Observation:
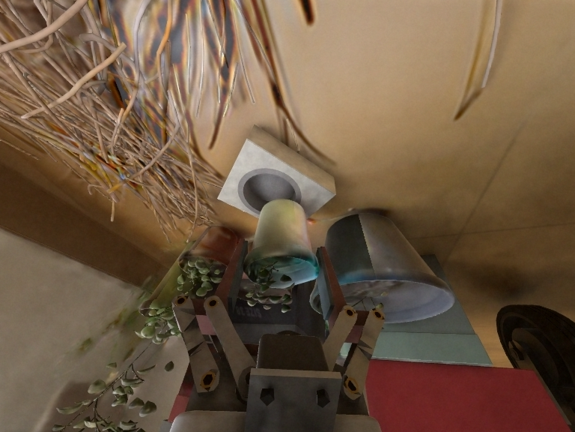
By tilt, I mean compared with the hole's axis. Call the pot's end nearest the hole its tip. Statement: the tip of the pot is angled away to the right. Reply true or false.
false
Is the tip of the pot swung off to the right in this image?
No.
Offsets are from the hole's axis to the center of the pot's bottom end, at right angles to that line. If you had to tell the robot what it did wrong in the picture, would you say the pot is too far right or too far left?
I'd say it's too far right.
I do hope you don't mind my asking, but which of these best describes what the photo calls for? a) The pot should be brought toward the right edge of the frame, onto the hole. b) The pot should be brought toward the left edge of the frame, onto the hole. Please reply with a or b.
b
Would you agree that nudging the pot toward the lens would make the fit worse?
No
